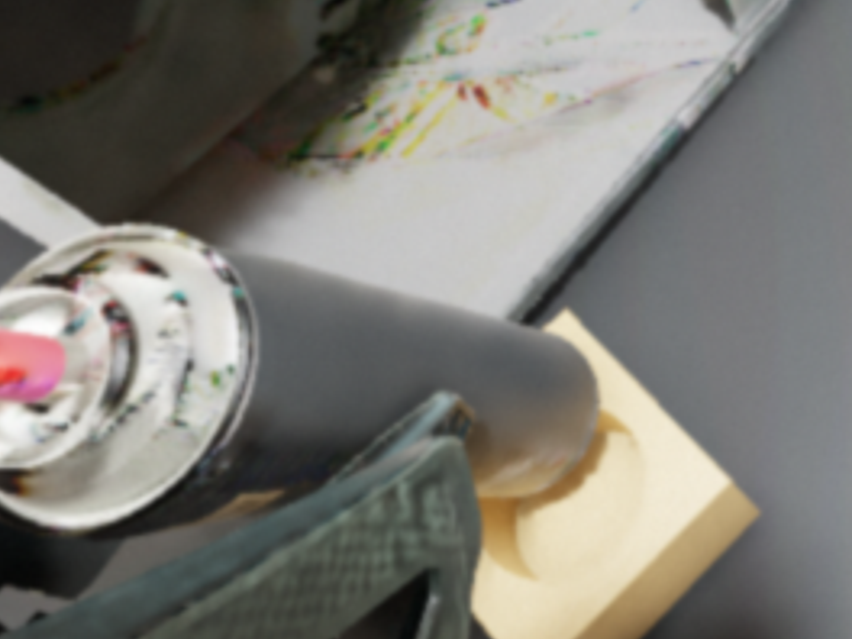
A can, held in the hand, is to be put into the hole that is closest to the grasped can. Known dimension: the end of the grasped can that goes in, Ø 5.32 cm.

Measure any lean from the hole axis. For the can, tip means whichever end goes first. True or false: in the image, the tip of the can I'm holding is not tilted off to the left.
True

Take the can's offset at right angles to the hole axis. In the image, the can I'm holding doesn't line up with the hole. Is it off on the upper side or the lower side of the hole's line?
upper

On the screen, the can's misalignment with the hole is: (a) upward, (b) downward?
(a) upward

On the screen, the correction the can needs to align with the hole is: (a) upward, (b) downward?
(b) downward

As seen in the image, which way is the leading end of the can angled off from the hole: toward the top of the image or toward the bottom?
top

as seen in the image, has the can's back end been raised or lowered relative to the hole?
it's been lowered.

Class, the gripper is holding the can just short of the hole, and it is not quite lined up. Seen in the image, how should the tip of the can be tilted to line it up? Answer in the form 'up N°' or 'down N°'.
down 13.4°

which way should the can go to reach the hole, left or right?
right

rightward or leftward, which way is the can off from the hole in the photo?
leftward

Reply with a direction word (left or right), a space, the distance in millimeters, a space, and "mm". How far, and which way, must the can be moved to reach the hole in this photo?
right 14.5 mm
